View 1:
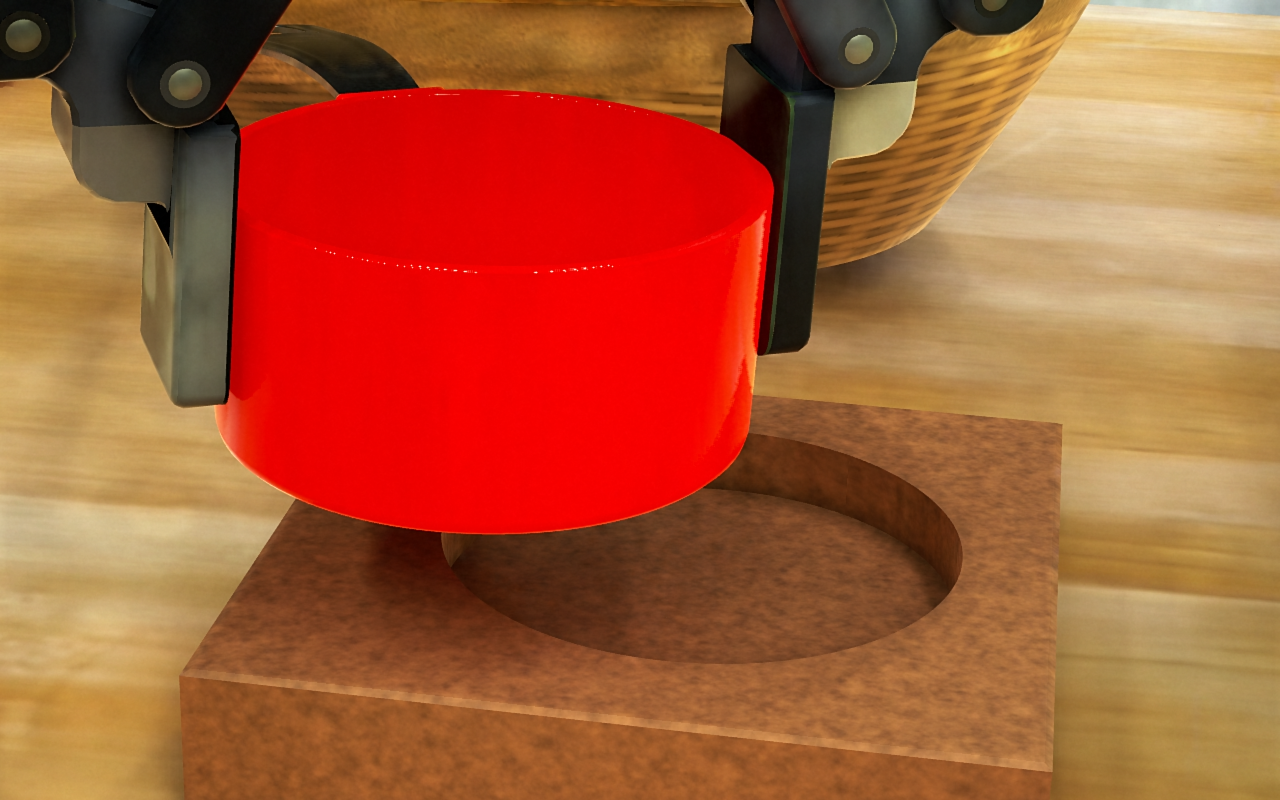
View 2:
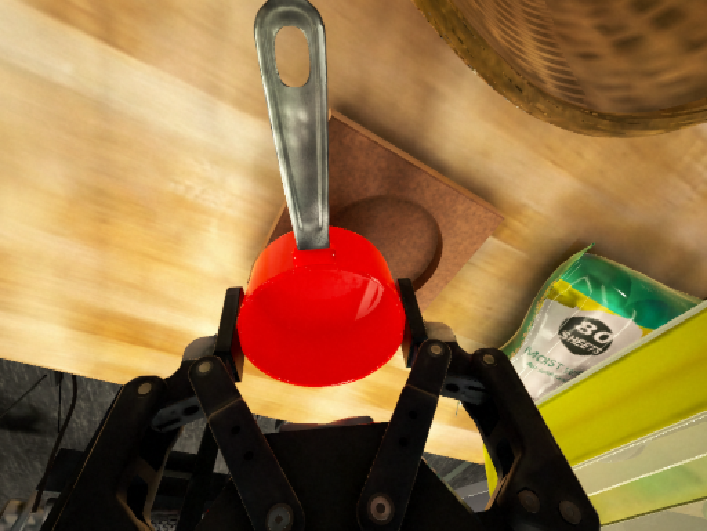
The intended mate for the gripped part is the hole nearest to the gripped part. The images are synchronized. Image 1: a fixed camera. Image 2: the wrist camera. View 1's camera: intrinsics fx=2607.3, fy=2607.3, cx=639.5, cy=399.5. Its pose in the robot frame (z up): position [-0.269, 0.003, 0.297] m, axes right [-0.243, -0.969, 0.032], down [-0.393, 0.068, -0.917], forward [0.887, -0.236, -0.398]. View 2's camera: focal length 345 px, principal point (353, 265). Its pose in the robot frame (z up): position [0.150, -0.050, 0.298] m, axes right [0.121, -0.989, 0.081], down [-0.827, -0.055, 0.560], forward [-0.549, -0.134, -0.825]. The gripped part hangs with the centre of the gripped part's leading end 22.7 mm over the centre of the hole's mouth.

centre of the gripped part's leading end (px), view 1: (483, 422)
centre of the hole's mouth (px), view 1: (701, 535)
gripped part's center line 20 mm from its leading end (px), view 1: (487, 281)
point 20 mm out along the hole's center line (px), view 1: (707, 405)
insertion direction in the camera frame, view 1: [-0.03, 0.92, 0.40]
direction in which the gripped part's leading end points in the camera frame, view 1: [-0.05, 0.92, 0.39]
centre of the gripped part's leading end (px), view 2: (321, 285)
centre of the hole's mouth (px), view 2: (379, 255)
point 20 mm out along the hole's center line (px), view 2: (384, 275)
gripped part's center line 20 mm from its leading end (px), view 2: (322, 311)
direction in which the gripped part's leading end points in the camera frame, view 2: [-0.09, -0.56, 0.82]
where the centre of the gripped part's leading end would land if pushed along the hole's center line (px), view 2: (321, 261)
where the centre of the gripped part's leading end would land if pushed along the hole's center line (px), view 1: (482, 574)
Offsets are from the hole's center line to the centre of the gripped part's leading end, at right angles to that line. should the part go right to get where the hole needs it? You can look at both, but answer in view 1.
yes
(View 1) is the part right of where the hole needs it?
no
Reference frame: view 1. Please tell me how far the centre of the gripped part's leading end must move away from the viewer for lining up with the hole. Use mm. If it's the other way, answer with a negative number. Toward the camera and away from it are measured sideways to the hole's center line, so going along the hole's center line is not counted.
13.7
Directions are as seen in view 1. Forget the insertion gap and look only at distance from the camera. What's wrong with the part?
Too close to the camera.
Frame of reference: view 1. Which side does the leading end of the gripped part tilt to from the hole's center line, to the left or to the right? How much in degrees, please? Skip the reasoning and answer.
1° left
